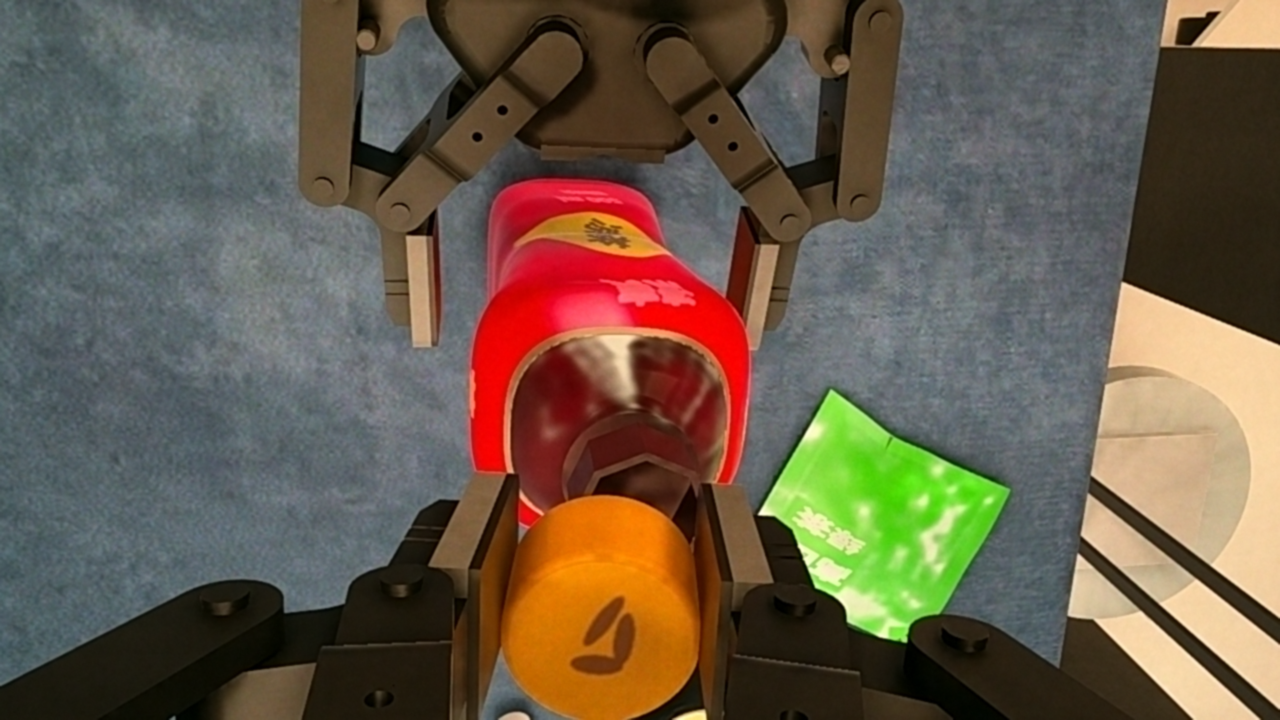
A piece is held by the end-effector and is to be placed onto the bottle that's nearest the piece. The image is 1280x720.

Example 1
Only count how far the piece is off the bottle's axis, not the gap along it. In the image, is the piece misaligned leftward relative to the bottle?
Yes
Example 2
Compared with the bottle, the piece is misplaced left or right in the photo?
Left
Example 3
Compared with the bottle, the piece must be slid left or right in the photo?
Right
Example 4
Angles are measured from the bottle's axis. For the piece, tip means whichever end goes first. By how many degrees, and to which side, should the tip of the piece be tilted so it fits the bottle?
7° to the left
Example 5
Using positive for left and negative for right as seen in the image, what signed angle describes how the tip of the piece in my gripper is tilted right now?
-7°
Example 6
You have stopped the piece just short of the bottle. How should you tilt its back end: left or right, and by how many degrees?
Right, 7°
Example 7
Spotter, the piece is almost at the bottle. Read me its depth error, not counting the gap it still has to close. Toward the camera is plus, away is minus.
-2.0 mm
